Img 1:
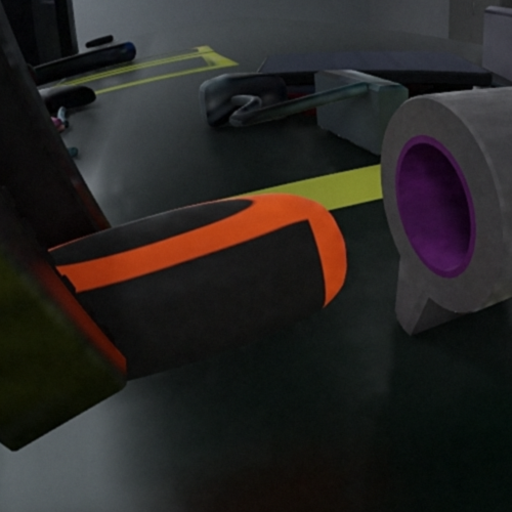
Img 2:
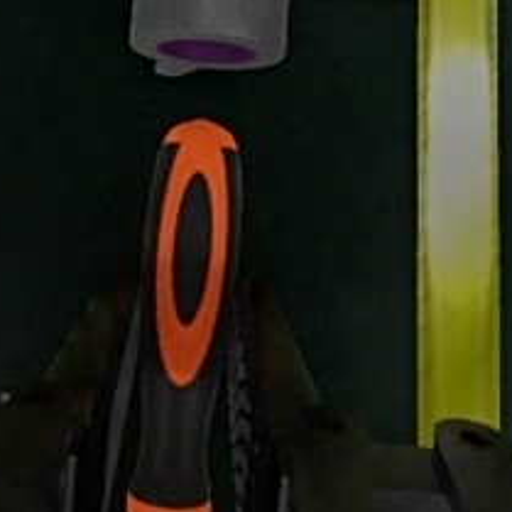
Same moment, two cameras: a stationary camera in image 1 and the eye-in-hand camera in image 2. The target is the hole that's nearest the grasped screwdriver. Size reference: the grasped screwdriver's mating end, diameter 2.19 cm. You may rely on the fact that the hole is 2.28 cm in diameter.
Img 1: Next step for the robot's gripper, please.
Move the grasped screwdriver 2 mm toward the top of the picture and 1 mm to the near side. Then push it straight in.
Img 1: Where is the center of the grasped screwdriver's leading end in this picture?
[344, 241]
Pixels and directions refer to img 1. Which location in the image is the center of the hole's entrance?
[430, 207]
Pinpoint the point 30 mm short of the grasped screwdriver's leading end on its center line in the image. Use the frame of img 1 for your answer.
[159, 292]
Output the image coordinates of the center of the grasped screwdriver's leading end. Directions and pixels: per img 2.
[202, 119]
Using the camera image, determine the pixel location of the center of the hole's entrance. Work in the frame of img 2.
[206, 52]
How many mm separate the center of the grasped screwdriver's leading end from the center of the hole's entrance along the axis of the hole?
17 mm
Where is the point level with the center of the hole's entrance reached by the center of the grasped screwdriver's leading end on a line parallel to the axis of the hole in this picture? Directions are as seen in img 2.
[208, 53]
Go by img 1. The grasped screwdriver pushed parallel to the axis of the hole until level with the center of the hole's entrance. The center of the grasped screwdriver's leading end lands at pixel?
[431, 217]
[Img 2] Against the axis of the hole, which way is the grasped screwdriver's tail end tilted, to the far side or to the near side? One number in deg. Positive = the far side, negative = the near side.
0.1
